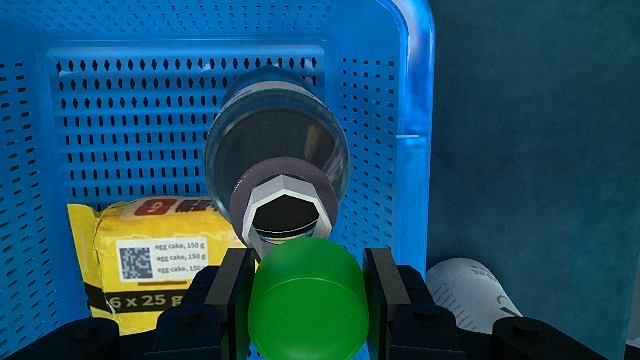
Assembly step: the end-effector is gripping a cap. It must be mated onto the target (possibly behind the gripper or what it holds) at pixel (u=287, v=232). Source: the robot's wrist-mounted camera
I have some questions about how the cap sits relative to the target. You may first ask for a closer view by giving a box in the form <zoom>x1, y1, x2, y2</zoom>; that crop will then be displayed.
<zoom>120, 60, 420, 360</zoom>
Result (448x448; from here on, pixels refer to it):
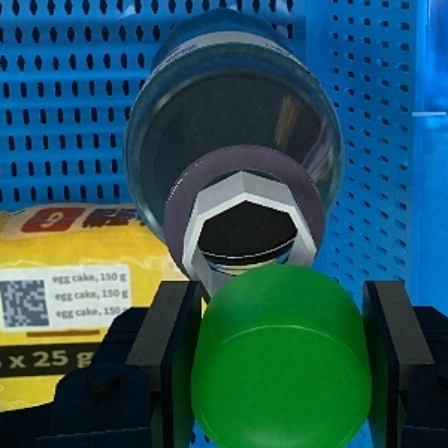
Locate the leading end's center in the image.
(282, 337)
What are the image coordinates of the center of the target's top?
(250, 257)
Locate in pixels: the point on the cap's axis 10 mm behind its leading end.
(281, 368)
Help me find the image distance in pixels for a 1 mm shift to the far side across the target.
5.0
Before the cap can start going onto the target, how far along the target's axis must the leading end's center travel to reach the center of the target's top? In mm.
6.8 mm
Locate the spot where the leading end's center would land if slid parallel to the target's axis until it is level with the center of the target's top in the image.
(279, 322)
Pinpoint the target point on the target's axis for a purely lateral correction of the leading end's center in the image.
(252, 270)
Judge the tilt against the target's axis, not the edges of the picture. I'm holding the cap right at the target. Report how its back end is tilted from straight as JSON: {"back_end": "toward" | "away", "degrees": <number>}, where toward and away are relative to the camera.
{"back_end": "away", "degrees": 5}
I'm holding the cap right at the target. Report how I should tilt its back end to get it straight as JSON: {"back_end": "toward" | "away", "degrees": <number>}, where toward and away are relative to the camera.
{"back_end": "toward", "degrees": 5}
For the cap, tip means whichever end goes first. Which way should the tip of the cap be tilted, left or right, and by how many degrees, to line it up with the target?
Left, 6 degrees
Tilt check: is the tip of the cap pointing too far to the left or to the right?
right
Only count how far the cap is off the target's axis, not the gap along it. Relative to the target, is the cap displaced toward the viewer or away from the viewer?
Away from the viewer
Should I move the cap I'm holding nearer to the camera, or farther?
I should move it nearer.
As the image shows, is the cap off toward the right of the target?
Yes
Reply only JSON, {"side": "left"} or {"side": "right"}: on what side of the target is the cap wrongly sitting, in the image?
{"side": "right"}
